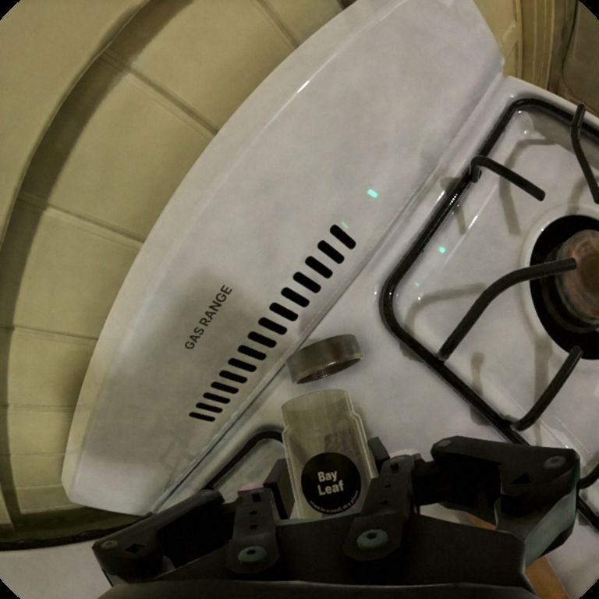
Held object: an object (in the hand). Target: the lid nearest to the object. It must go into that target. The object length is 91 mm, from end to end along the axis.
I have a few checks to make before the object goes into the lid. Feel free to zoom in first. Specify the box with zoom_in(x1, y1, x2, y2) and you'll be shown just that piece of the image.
zoom_in(170, 250, 420, 500)
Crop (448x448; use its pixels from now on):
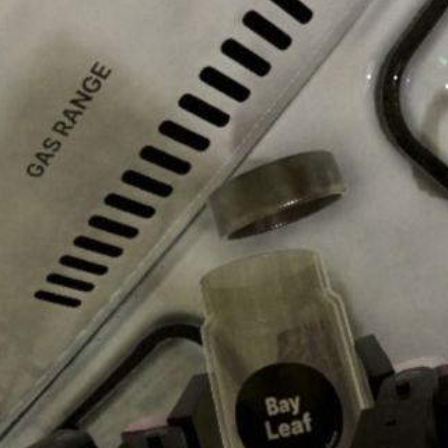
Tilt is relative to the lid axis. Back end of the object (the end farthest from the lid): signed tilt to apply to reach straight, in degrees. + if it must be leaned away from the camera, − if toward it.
12°
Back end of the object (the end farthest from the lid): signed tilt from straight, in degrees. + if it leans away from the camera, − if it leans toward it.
-12°
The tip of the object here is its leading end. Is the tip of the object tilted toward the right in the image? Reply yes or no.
yes
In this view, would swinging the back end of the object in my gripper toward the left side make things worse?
Yes
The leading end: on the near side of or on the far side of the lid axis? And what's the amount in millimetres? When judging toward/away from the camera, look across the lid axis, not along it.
Hard to tell from this view: somewhere between 10.0 mm to the near side and 5.0 mm to the far side. A closer look or another angle would help.
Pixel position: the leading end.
[260, 270]
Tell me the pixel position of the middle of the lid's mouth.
[284, 218]
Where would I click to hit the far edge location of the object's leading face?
[266, 283]
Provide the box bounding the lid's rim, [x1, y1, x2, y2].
[226, 194, 341, 239]
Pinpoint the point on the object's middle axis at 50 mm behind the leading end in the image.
[298, 429]
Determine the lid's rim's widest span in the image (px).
122 px
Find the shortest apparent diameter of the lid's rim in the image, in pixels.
15 px
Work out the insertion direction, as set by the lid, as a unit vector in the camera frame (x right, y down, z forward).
[-0.33, -0.86, 0.39]
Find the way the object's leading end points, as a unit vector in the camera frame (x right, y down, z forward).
[-0.20, -0.79, 0.58]
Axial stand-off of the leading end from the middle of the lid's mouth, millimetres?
13.3 mm
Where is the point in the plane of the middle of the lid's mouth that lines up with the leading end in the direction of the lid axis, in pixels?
[245, 230]
